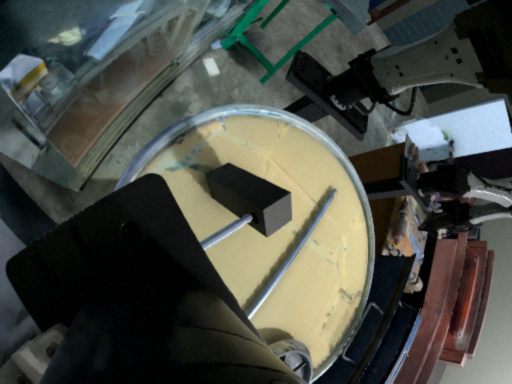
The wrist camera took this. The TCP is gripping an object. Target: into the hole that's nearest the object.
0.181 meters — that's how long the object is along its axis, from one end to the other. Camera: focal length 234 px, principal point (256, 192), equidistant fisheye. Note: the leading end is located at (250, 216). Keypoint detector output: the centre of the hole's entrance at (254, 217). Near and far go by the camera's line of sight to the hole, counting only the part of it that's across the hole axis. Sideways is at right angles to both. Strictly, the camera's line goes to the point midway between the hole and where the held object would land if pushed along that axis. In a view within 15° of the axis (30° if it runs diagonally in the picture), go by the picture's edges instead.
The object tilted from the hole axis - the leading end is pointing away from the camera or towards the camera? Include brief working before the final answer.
If it were straight, the object would be seen about 65° from end-on
It's seen about 72° from end-on
Its back end leans 72 - 65 = 7° away from the camera, so its leading end points towards the camera
=> Towards
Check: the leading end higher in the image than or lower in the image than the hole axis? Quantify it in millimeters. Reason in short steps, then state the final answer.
Leading end at (250, 216), hole at (254, 217)
Gap along the axis ≈ 3.1 mm
Pushed straight in, it lands at (253, 214)
Its miss has a component of 3.0 px up in the image
Scale that way ≈ 1.28 px/mm
Offset = 3.0 / 1.28 = 2.3 mm
=> 2.3 mm higher
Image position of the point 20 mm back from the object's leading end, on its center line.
(229, 229)
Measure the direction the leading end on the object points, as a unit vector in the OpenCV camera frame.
[0.79, -0.47, 0.39]
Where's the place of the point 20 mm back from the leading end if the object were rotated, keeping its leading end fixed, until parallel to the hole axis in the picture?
(229, 229)
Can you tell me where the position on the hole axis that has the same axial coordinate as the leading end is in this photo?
(251, 219)
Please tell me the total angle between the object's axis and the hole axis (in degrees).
7
